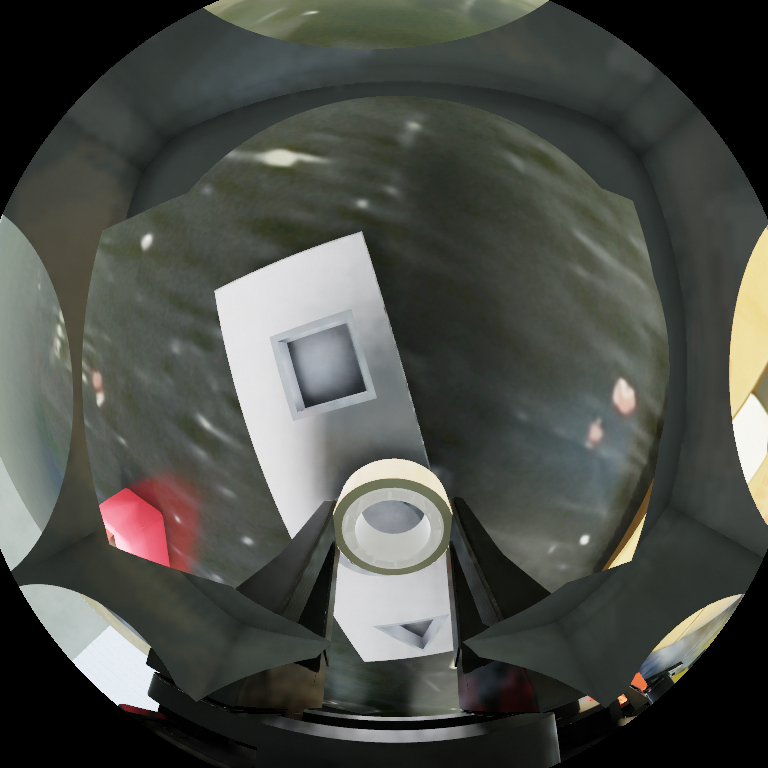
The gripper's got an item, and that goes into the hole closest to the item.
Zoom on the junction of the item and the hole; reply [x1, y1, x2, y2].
[280, 360, 600, 680]
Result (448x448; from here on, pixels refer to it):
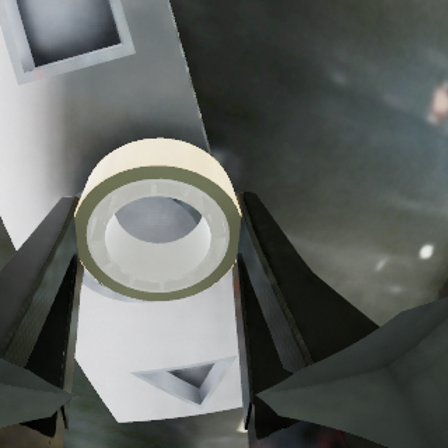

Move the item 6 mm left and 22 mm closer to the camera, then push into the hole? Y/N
No. That move goes the wrong way. Shift the item 6 mm left and 22 mm farther from the camera. Then push it straight in.

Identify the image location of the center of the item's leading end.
[158, 207]

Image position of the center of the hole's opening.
[134, 246]

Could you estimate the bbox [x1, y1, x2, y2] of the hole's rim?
[69, 189, 201, 294]

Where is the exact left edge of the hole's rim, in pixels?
[69, 237]

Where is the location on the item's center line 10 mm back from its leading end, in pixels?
[158, 225]

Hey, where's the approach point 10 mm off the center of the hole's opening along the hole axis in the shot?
[131, 264]

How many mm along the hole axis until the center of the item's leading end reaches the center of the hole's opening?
10 mm

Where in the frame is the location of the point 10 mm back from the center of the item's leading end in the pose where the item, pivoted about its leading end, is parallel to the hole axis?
[157, 225]

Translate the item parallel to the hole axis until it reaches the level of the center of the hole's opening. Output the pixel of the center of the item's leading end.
[159, 191]
